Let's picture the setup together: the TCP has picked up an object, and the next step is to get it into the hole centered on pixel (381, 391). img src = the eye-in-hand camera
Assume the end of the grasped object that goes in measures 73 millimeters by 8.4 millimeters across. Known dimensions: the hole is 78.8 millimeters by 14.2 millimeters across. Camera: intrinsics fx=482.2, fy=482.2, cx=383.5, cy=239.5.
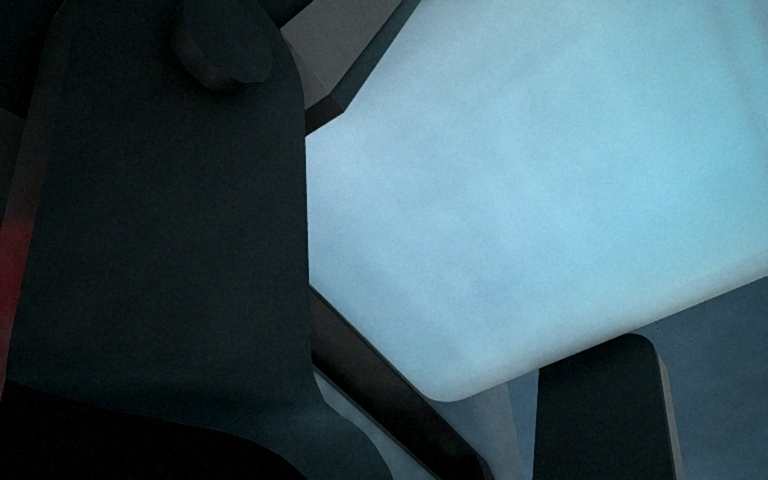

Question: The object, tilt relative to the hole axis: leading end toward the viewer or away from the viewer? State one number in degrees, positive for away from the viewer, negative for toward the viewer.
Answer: +0.3

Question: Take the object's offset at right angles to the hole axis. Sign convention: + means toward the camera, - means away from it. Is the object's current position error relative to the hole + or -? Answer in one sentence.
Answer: The error is +.

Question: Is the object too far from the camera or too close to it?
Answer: Too close to the camera, by 2.1 mm.

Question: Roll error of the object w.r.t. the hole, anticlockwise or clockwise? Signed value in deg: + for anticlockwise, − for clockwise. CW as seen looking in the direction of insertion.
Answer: +0.9

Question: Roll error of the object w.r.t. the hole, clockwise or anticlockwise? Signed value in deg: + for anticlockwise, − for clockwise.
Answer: +0.9

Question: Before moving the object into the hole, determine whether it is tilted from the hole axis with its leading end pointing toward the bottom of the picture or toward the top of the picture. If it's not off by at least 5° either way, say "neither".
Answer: neither

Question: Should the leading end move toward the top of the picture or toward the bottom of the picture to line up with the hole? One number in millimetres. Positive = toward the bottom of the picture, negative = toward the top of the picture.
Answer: +18.8

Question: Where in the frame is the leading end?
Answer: x=336, y=304

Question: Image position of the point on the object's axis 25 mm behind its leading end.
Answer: x=443, y=244

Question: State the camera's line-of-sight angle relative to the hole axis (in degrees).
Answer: 60.3°

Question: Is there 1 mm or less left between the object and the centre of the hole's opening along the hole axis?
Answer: Yes

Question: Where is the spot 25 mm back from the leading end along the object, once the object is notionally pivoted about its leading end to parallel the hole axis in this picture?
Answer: x=444, y=244

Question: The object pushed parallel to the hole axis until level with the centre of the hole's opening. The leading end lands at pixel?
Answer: x=335, y=305

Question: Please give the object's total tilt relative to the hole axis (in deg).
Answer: 0.4°
